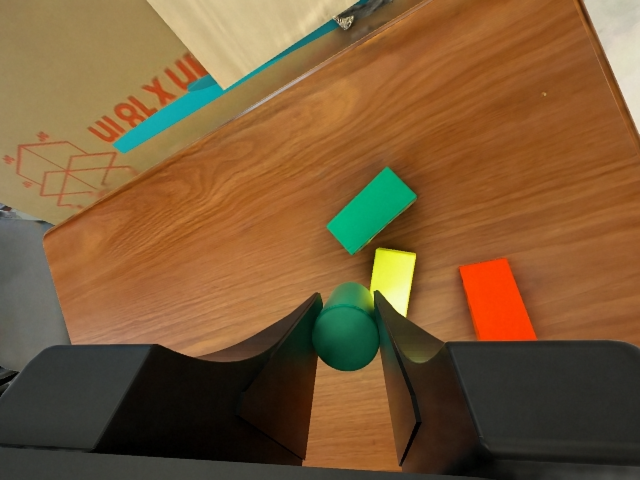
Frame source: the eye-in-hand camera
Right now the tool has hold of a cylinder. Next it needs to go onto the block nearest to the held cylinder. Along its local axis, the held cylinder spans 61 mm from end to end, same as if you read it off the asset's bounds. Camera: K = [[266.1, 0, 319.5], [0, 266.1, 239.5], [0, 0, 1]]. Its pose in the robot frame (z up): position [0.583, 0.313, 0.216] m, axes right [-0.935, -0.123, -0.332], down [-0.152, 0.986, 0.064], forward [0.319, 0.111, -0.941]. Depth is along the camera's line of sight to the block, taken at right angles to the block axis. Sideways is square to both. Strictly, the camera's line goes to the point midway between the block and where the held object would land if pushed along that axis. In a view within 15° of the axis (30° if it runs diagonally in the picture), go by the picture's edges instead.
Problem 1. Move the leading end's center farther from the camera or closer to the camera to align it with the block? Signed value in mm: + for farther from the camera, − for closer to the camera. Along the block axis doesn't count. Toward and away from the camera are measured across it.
-12.2
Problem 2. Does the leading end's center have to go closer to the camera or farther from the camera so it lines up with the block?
closer
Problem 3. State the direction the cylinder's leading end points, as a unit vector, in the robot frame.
[0.18, 0.07, -0.98]
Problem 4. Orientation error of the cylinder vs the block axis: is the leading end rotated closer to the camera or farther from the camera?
farther
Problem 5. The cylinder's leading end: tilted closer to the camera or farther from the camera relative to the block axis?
farther
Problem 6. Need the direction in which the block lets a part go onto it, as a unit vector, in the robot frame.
[0.00, 0.00, -1.00]
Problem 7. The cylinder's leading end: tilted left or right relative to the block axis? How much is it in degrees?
left, 8 deg
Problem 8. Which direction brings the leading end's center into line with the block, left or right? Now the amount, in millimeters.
right, 18.5 mm
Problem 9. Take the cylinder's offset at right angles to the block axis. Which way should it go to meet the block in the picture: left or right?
Right
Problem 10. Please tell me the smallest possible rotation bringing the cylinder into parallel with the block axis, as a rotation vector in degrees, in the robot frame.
[-4, 10, 0]
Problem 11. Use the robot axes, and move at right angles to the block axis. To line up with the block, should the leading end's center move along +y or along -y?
-y
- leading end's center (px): [351, 304]
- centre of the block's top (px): [389, 291]
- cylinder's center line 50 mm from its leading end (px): [347, 332]
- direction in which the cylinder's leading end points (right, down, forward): [0.15, -0.03, 0.99]
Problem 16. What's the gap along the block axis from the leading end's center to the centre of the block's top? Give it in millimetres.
Hard to tell at this size: roughly 16 to 38 mm. A closer look would settle it.
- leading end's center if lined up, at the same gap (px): [385, 303]
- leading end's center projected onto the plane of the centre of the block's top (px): [359, 292]
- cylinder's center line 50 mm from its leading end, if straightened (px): [328, 334]
